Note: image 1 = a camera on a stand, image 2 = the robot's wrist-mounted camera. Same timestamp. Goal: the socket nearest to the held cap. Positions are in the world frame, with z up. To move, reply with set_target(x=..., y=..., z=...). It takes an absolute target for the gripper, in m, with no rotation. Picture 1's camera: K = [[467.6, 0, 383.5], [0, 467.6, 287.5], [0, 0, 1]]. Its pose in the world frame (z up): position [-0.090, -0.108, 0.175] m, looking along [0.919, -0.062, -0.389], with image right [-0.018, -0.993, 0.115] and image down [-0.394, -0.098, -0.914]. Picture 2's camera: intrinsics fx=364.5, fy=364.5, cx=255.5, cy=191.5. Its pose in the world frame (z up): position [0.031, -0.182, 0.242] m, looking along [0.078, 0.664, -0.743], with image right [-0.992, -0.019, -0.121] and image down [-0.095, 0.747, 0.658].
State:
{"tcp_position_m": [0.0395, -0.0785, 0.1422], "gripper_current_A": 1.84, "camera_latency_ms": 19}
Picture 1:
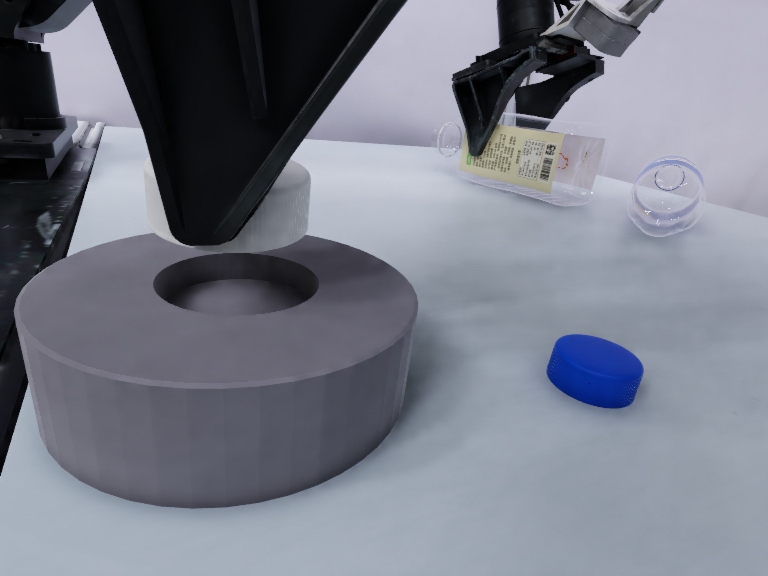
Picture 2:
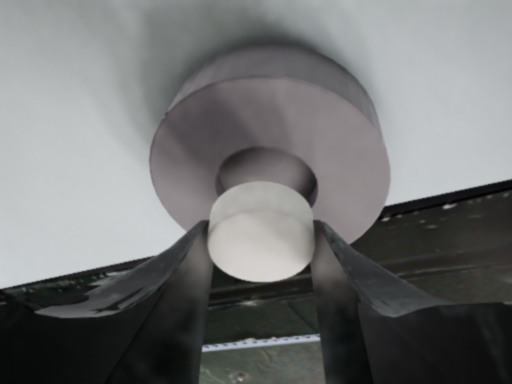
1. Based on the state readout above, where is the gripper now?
[0.0395, -0.0785, 0.1422]

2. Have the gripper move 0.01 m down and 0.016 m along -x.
set_target(x=0.0235, y=-0.0785, z=0.1322)

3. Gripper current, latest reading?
1.84 A
